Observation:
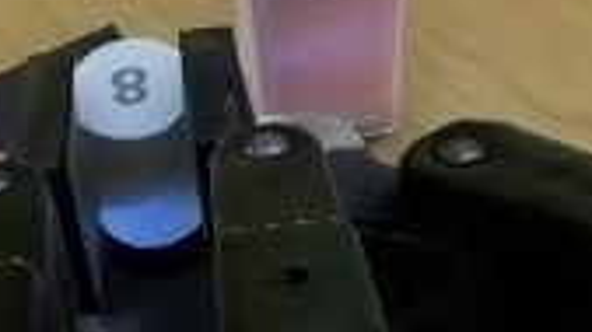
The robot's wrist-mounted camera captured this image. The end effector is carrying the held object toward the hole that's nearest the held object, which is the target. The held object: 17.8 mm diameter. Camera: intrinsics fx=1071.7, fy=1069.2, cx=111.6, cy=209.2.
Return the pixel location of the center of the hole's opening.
(161, 228)
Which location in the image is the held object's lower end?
(152, 197)
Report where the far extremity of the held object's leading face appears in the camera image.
(143, 150)
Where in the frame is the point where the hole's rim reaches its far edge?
(152, 183)
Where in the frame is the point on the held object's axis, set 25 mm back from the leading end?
(132, 97)
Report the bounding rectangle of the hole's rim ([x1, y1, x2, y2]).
[99, 181, 223, 278]
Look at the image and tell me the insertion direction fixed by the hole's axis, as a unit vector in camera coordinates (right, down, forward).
[0.16, 0.64, 0.75]
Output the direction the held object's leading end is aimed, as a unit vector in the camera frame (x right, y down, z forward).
[0.14, 0.52, 0.84]
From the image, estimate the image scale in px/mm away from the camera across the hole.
5.0
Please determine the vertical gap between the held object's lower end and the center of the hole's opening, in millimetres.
4 mm
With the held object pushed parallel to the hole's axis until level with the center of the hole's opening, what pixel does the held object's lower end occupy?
(155, 212)
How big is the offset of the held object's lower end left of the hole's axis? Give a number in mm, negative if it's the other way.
0
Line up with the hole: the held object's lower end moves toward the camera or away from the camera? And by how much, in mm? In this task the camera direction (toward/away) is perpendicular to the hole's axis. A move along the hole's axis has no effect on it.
Toward, 3 mm
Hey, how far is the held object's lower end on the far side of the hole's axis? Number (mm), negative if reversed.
3
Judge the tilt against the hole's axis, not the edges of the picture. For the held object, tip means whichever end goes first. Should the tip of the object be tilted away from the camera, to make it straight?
No
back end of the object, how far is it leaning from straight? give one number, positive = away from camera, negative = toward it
-9°
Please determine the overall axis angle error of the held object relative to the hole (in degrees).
9 degrees
